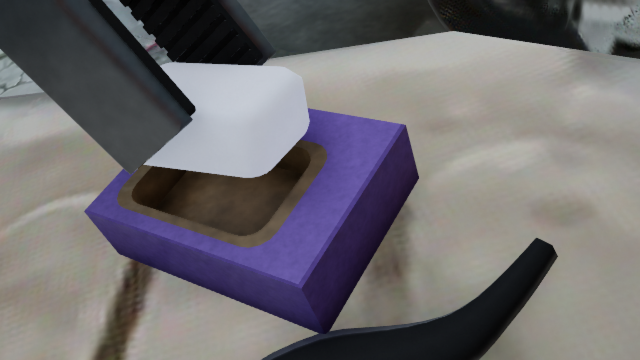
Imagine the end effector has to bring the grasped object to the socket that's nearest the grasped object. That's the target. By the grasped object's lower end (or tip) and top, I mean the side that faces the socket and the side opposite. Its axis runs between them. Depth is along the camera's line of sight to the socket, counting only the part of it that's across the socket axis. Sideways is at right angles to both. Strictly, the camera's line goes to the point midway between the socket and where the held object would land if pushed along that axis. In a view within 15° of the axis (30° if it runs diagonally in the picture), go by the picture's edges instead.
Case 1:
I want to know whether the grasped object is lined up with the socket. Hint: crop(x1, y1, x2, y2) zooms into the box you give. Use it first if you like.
crop(70, 20, 370, 320)
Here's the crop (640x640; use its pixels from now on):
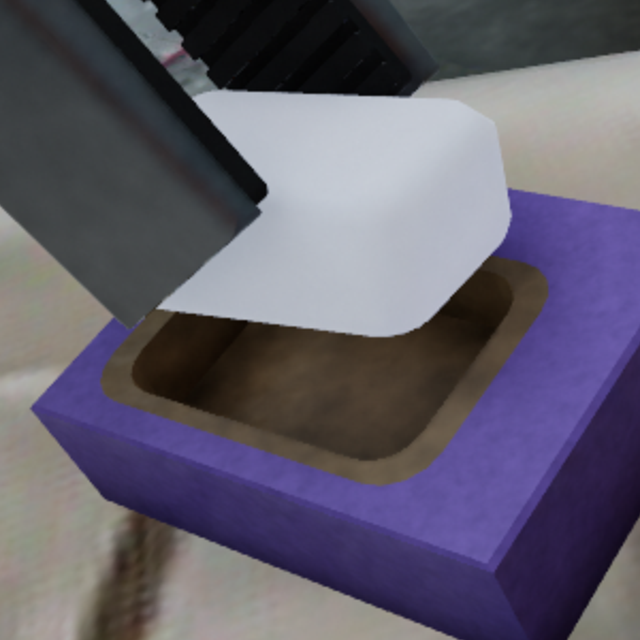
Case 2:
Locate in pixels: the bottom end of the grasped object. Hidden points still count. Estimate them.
x=313, y=270
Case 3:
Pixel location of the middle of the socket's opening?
x=316, y=332
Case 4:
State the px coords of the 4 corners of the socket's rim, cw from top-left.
x=255, y=222, x=531, y=280, x=394, y=472, x=113, y=381
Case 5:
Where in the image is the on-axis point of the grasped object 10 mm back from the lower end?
x=292, y=186
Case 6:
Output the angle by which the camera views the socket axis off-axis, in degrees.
51.2
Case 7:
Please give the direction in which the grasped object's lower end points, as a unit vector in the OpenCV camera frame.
[0.14, 0.85, 0.51]
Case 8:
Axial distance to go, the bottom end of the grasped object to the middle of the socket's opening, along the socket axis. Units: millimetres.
6 mm
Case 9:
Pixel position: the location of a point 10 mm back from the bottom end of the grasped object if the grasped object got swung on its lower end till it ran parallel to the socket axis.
x=276, y=200
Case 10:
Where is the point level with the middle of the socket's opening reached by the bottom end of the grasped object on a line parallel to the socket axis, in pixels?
x=334, y=307
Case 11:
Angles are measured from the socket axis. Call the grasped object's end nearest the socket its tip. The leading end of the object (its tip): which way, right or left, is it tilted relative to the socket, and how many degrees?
Left, 12.6°
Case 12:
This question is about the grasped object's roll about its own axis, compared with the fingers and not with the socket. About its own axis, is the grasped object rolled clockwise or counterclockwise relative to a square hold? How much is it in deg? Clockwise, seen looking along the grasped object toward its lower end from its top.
1.1° clockwise
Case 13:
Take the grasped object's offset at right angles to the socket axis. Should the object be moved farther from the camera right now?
No
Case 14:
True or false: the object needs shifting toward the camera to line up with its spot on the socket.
True
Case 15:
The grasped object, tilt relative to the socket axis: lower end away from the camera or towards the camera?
Towards
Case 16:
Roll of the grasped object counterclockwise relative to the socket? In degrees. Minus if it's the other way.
8.6
